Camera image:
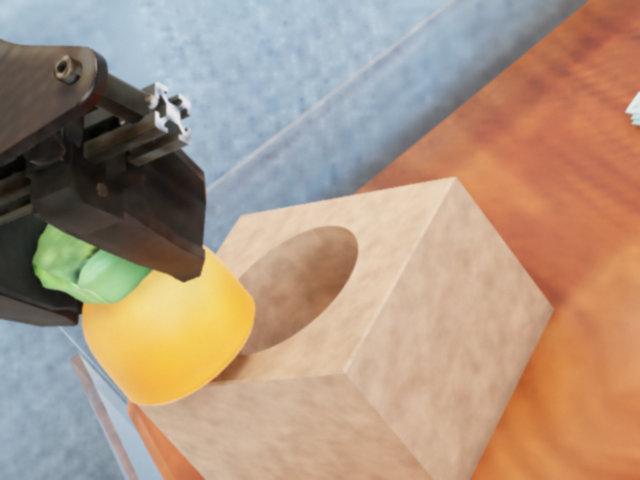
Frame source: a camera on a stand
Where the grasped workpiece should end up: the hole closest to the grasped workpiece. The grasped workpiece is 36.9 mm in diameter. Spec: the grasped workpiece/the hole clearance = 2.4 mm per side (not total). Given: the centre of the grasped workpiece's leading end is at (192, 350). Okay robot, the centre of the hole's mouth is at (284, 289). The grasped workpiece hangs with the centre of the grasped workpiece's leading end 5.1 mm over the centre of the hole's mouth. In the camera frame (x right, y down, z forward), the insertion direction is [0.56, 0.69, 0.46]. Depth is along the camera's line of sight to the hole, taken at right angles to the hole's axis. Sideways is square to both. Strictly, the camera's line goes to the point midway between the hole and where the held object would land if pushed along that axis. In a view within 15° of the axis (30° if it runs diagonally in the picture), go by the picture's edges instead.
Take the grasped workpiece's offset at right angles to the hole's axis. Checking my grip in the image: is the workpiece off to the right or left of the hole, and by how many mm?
Left, 25.6 mm

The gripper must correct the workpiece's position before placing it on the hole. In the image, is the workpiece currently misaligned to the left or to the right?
To the left

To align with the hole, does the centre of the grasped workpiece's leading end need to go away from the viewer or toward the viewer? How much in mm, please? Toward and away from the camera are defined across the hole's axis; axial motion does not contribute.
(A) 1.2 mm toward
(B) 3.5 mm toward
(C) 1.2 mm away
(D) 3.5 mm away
D

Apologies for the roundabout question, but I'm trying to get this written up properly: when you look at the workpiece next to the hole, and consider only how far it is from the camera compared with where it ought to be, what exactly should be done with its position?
Move it farther from the camera

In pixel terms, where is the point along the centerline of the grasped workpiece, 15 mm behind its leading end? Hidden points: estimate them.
(155, 305)

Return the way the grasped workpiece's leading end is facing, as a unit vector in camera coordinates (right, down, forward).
[0.54, 0.71, 0.45]

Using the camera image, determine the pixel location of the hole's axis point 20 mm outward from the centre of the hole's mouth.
(235, 230)

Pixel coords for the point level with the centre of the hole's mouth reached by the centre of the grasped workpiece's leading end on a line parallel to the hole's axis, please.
(205, 365)
